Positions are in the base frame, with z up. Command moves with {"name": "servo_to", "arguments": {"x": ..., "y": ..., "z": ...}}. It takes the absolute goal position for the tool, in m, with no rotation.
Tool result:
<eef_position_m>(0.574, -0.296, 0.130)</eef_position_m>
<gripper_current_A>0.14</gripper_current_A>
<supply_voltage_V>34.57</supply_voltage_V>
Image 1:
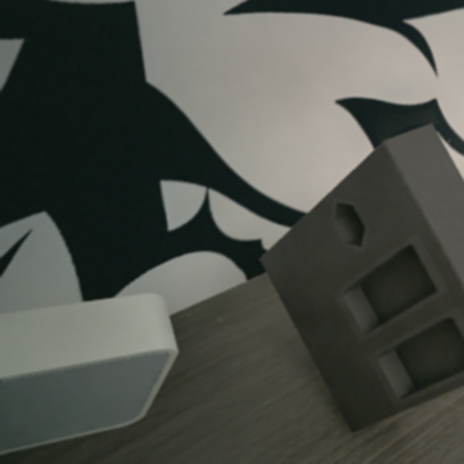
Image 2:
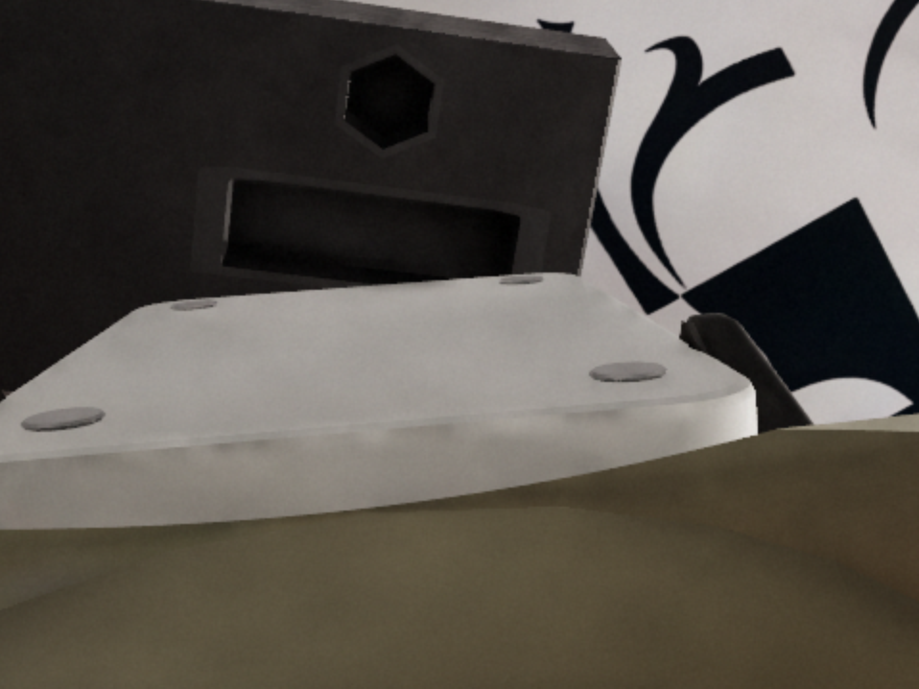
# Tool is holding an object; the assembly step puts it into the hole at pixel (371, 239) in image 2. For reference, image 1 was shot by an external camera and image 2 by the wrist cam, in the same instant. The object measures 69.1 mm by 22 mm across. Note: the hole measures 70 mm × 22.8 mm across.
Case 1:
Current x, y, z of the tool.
(0.574, -0.296, 0.130)
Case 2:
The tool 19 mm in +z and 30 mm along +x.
{"name": "servo_to", "arguments": {"x": 0.604, "y": -0.296, "z": 0.149}}
